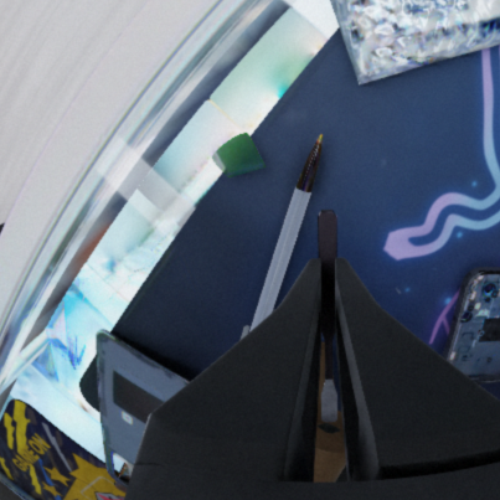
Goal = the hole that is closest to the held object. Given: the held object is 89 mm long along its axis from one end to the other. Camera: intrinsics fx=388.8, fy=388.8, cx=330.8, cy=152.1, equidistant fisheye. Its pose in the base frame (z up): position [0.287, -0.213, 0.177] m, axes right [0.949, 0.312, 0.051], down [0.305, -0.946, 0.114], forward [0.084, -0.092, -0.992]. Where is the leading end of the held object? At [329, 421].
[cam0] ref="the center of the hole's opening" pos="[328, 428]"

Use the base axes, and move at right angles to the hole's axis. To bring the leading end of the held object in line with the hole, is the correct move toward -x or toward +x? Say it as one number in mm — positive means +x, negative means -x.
+0.2
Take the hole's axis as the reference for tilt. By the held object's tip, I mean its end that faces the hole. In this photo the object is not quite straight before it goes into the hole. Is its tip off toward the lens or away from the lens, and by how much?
Away from the lens, 10°
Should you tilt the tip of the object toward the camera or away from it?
toward
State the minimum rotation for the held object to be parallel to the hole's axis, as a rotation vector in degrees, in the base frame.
[-4, 0, -19]
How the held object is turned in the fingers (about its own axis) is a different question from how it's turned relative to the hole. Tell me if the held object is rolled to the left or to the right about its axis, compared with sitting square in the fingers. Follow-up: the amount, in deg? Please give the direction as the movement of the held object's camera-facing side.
Unclear from this view: probably between 21° left and 8° right. I'd look again from closer, or from another side.
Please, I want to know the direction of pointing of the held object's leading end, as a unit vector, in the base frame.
[0.32, -0.95, -0.06]
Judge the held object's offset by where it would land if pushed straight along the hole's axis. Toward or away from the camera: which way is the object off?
Away from the camera
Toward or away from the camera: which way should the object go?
Toward the camera
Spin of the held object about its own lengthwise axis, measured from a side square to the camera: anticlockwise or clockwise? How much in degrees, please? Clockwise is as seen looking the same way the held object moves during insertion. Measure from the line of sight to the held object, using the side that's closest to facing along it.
Unclear from this view: probably between 6° clockwise and 23° anticlockwise. I'd look again from closer, or from another side.
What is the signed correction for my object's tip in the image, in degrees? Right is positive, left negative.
-16°
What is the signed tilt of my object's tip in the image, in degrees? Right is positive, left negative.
16°
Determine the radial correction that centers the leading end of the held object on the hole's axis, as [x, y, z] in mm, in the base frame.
[0.2, 0.0, 2.1]
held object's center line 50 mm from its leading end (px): [328, 323]
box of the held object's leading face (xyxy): [321, 421, 337, 422]
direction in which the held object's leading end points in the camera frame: [0.00, 0.98, 0.17]
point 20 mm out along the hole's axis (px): [345, 394]
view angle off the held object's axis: 40°
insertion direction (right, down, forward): [-0.31, 0.95, 0.09]
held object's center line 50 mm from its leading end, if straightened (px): [375, 323]
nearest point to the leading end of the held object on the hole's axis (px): [330, 425]
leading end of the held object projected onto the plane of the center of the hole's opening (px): [328, 424]
